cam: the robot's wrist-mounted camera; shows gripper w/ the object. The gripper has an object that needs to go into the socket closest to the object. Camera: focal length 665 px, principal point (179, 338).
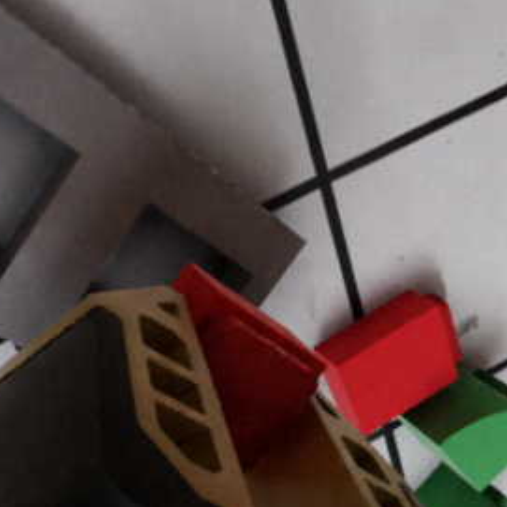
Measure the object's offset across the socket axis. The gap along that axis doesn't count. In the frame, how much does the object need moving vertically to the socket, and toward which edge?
3.6 mm, toward the top edge

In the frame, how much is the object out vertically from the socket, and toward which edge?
3.6 mm, toward the bottom edge
